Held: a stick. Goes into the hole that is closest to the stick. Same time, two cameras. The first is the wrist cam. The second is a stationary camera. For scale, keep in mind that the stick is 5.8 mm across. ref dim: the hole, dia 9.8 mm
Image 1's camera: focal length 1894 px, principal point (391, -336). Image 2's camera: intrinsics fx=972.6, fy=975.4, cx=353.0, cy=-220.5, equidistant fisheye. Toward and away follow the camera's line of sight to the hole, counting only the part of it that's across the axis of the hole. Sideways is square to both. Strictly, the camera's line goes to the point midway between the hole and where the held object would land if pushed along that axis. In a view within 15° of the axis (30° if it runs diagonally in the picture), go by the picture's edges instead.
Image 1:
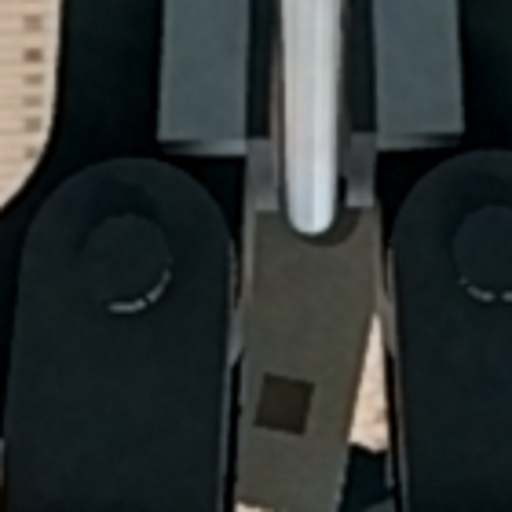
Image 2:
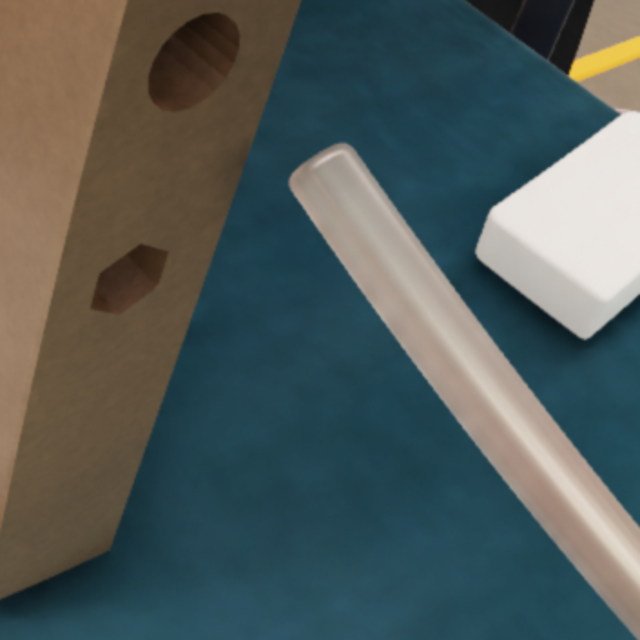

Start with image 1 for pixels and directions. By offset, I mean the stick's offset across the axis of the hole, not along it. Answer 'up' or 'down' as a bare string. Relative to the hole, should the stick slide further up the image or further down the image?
down
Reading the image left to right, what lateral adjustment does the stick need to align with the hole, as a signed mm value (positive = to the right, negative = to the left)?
+1.7 mm
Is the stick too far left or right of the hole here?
left
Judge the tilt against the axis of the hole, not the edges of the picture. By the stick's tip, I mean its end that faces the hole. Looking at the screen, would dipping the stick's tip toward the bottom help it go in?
No
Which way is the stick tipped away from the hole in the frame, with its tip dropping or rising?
dropping
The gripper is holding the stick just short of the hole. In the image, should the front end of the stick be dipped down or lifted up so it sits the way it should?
up
